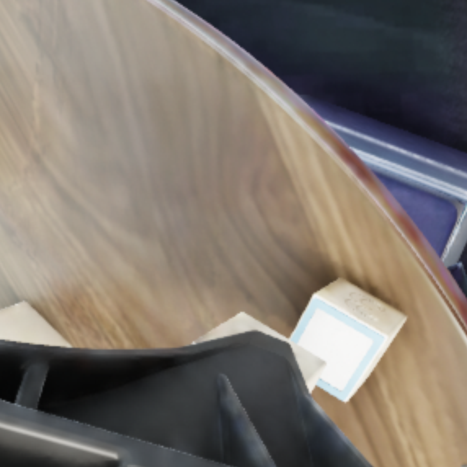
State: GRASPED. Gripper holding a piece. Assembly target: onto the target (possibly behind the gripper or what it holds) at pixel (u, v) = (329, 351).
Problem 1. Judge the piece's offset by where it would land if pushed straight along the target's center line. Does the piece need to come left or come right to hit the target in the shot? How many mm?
Right, 11.7 mm
